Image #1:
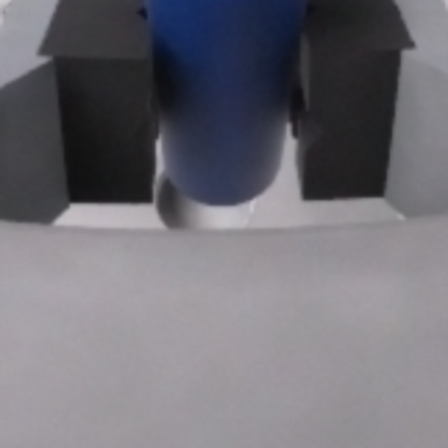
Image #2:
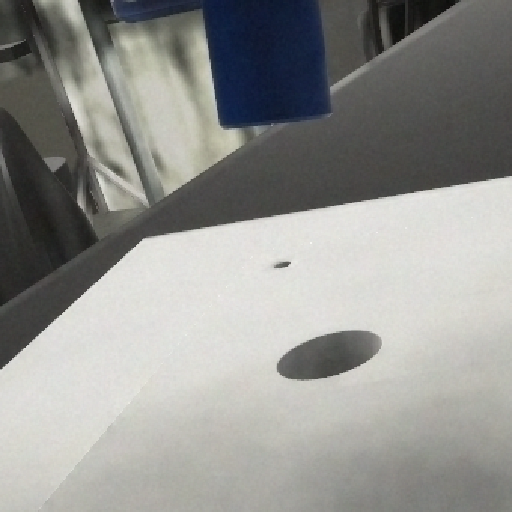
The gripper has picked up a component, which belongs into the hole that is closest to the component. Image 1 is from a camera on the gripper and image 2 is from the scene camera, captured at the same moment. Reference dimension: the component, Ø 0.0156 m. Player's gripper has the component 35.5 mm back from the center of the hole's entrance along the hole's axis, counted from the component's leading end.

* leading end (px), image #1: (222, 155)
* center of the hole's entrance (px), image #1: (204, 195)
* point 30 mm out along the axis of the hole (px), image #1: (204, 163)
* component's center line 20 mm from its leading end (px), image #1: (224, 82)
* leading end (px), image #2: (276, 123)
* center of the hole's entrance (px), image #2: (329, 353)
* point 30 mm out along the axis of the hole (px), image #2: (274, 163)
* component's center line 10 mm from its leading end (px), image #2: (266, 45)
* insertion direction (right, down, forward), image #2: [0.23, 0.84, 0.49]
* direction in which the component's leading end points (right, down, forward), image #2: [0.10, 0.94, 0.33]
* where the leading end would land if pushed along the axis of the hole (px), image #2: (341, 354)
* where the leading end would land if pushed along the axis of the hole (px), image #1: (219, 195)

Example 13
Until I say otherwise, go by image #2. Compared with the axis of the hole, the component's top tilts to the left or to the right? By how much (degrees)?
9 degrees right

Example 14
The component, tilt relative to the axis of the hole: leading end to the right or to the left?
left

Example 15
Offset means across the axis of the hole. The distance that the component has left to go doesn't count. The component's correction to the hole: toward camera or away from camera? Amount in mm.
Away from camera, 2 mm.

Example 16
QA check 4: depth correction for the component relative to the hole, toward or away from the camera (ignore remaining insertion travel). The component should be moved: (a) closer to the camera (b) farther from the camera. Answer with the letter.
b

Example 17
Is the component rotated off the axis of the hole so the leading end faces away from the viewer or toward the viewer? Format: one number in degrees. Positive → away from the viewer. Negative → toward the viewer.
-10

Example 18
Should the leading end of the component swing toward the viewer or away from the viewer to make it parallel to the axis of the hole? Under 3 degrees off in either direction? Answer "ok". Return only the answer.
away

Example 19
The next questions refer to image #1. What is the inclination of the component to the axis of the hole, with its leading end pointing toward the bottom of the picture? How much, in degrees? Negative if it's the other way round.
+13

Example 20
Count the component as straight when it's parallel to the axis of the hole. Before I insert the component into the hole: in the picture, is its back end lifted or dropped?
Lifted
